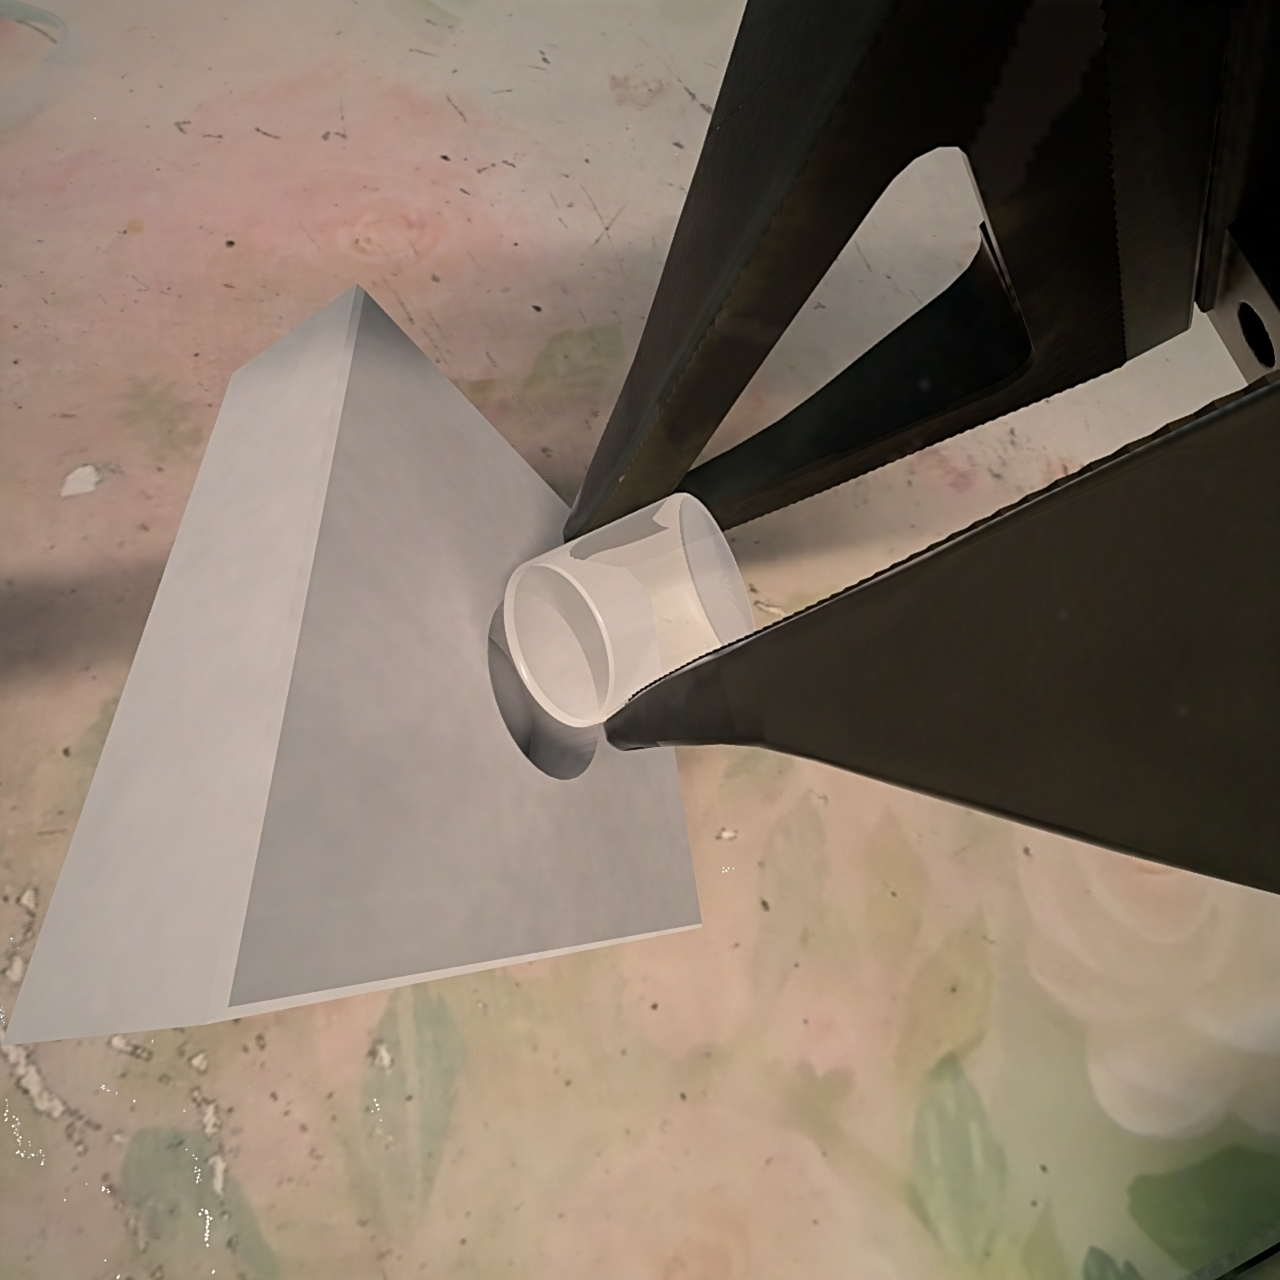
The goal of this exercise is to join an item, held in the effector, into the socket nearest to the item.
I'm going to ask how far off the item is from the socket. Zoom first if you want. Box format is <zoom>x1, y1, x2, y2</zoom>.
<zoom>450, 430, 870, 850</zoom>
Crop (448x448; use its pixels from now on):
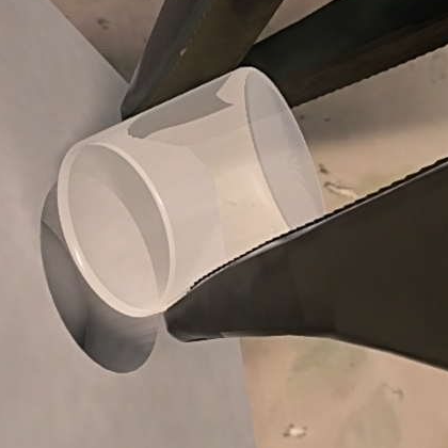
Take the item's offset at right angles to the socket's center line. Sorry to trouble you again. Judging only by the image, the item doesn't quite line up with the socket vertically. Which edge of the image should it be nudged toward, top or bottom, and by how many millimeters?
Bottom, 5.1 mm
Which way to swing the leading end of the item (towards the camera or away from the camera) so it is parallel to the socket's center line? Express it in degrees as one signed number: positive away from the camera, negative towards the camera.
-5
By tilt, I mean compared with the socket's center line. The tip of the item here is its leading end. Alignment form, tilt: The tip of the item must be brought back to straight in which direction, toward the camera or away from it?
The tip must be brought back 5° toward the camera.
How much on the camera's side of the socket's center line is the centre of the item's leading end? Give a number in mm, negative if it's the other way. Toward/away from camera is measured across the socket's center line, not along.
-0.9
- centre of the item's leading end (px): (121, 226)
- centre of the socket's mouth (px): (107, 269)
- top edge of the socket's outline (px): (74, 172)
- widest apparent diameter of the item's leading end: 187 px
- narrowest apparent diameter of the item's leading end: 101 px
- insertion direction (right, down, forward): [-0.89, 0.30, 0.33]
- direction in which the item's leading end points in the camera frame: [-0.86, 0.30, 0.42]
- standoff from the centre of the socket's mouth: 3.7 mm
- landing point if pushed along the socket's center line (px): (98, 234)
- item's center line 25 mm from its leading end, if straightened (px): (292, 165)
